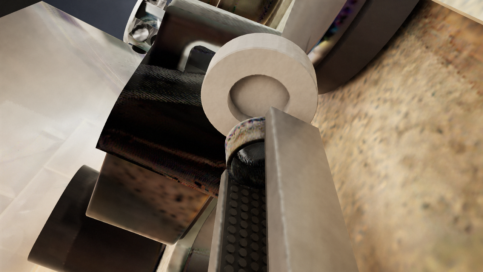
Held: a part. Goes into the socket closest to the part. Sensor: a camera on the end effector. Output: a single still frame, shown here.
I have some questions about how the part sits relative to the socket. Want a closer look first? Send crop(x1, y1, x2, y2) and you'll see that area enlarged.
crop(180, 60, 330, 210)
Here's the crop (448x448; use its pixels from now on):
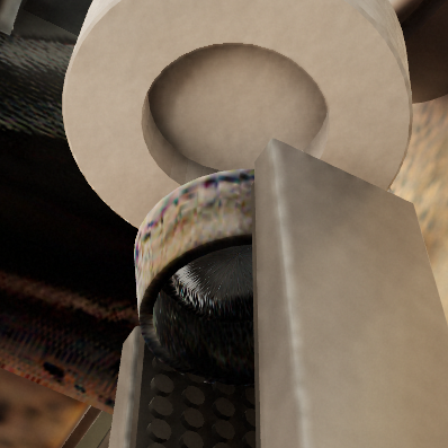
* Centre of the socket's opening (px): [234, 126]
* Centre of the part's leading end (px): [236, 242]
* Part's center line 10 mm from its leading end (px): [245, 294]
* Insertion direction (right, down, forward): [0.10, -0.62, 0.78]
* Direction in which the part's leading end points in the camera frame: [-0.08, -0.69, 0.72]
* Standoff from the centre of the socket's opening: 29.0 mm
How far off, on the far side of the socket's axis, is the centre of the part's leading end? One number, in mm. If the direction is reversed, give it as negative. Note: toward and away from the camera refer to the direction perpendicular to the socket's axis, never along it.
+0.3
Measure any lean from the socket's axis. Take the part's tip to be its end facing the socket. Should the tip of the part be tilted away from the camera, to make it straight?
Yes
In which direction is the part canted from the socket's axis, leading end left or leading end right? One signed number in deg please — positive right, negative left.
-11
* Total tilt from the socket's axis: 12°
